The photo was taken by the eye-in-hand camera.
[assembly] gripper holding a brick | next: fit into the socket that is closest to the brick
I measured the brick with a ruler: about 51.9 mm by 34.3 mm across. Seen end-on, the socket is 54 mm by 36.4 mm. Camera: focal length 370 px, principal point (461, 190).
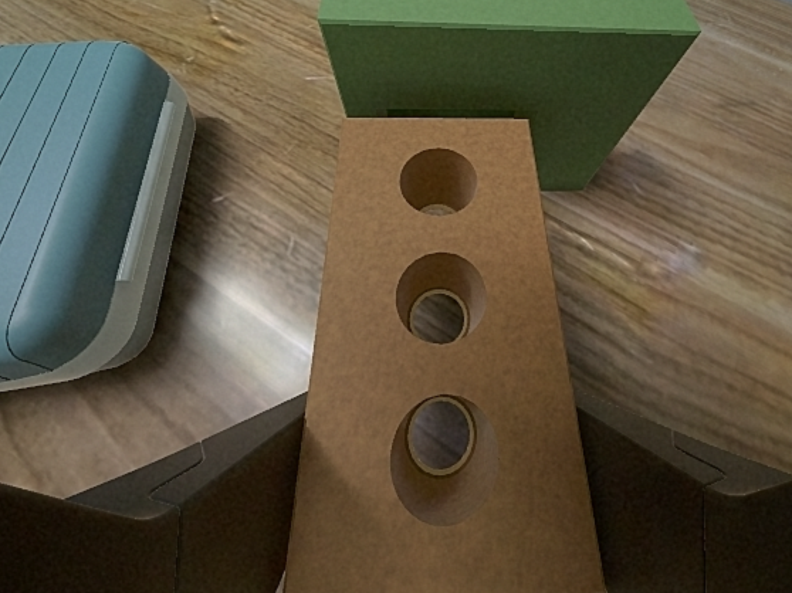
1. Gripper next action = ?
Shift the brick 7 mm right and 15 mm away from the camera. Then push it straight in.
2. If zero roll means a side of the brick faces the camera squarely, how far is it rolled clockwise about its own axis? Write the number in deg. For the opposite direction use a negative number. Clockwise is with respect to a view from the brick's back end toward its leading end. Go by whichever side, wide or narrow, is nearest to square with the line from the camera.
1
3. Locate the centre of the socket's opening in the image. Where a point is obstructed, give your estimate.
(455, 142)
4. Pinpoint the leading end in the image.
(436, 151)
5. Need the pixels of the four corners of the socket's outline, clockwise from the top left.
(375, 108), (538, 110), (516, 168), (386, 168)
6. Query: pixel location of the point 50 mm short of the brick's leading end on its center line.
(439, 314)
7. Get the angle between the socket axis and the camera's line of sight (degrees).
54°
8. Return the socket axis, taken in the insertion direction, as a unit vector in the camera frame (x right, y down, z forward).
[-0.05, -0.87, 0.48]
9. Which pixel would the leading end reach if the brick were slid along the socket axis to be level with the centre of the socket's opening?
(435, 117)
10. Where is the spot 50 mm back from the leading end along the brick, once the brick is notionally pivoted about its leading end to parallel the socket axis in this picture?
(440, 313)
